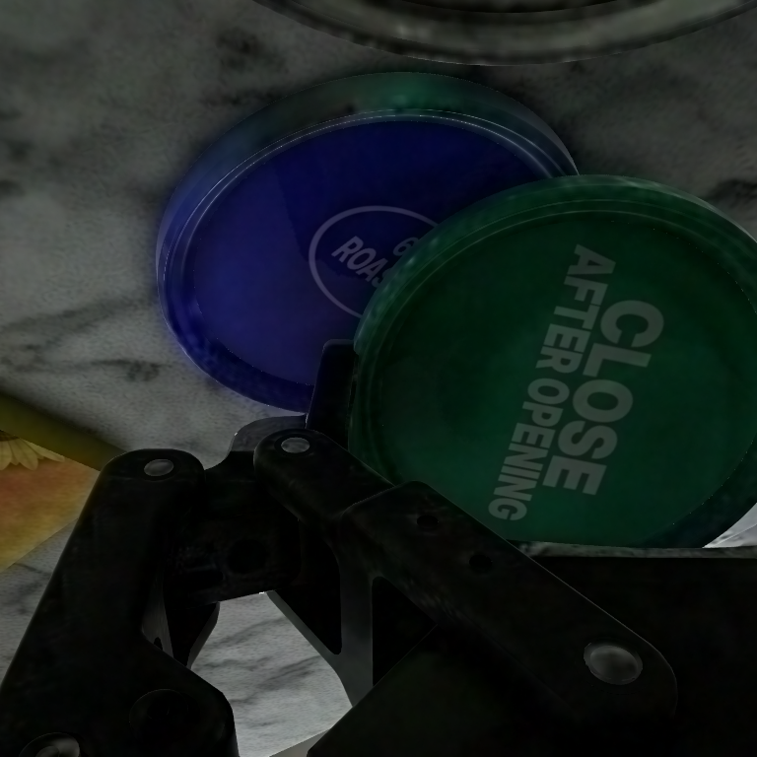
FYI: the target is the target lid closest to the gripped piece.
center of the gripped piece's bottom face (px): (568, 395)
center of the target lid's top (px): (382, 290)
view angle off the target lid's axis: 47.1°
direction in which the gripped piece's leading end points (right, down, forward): [0.03, -0.48, 0.88]
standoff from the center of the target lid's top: 24 mm
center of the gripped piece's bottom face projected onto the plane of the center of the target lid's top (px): (534, 305)
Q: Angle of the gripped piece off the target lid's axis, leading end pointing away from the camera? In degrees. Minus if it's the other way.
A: 25.6
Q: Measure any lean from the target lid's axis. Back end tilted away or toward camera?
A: toward
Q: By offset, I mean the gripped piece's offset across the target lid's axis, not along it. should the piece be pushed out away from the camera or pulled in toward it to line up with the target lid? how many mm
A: pulled in toward the camera, 19 mm
